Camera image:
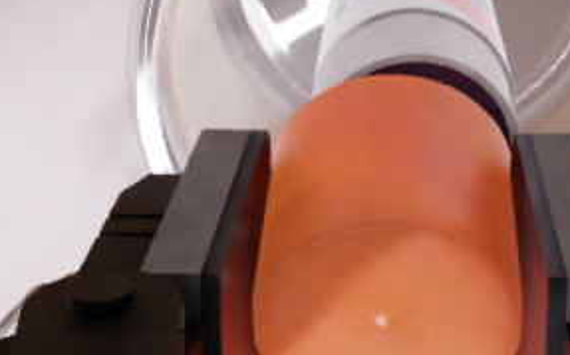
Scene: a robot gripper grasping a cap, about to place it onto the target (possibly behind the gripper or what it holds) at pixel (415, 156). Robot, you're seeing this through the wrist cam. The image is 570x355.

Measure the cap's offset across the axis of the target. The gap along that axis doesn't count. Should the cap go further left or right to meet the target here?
right
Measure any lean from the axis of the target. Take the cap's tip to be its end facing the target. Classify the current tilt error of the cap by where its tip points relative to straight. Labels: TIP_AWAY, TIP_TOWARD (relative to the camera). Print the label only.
TIP_TOWARD
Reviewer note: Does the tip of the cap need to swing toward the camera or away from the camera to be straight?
The tip needs to swing 15° away from the camera.
